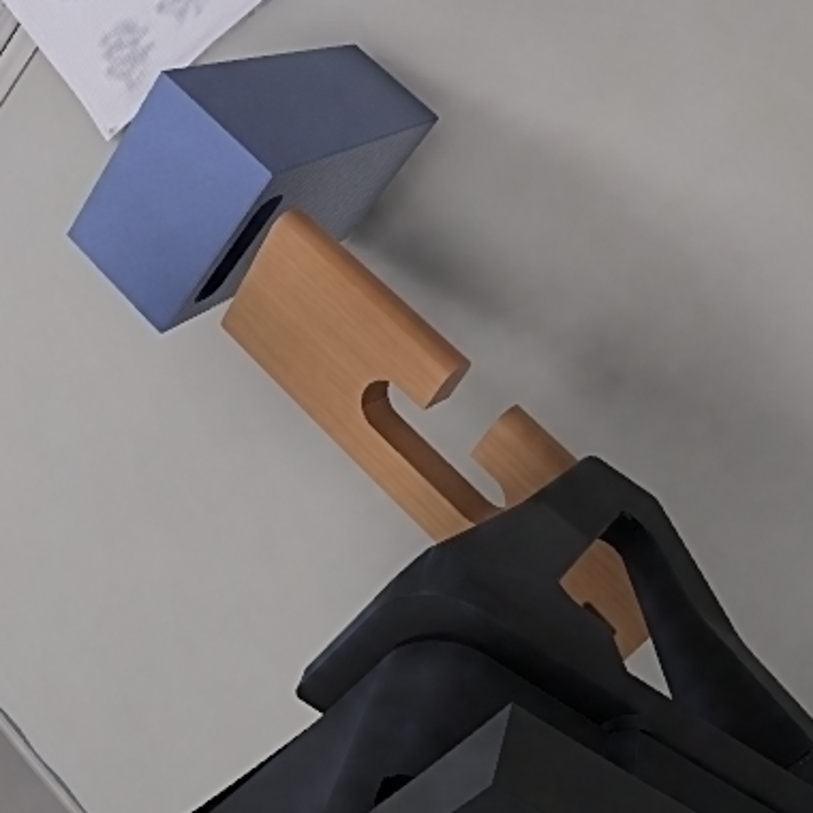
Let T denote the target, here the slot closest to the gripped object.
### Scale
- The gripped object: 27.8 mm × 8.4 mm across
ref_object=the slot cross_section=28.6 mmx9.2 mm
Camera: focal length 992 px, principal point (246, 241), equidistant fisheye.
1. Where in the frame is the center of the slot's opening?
(237, 250)
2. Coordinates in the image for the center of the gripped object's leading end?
(261, 270)
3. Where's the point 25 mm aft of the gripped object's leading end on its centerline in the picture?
(356, 361)
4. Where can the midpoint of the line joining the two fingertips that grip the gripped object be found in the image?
(567, 545)
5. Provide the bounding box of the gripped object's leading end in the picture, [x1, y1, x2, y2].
[221, 208, 303, 328]
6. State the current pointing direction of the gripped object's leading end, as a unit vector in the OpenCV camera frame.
[-0.64, -0.61, 0.46]
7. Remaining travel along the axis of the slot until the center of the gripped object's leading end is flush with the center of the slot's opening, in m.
0.008 m
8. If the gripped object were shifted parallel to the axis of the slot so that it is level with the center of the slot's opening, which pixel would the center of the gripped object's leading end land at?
(231, 240)
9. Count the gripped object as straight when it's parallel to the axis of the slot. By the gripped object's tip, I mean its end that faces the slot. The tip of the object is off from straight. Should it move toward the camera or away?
toward
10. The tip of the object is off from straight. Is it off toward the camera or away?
away
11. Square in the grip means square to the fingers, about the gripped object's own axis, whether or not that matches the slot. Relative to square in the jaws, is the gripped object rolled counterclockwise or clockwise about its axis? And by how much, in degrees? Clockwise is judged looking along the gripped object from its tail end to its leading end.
1 deg counterclockwise
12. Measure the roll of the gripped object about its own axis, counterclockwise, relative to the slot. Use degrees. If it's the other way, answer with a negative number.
0
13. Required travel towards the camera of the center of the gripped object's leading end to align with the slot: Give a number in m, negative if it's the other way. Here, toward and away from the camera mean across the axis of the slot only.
-0.008
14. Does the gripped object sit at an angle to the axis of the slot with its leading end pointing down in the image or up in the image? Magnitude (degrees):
1 deg down
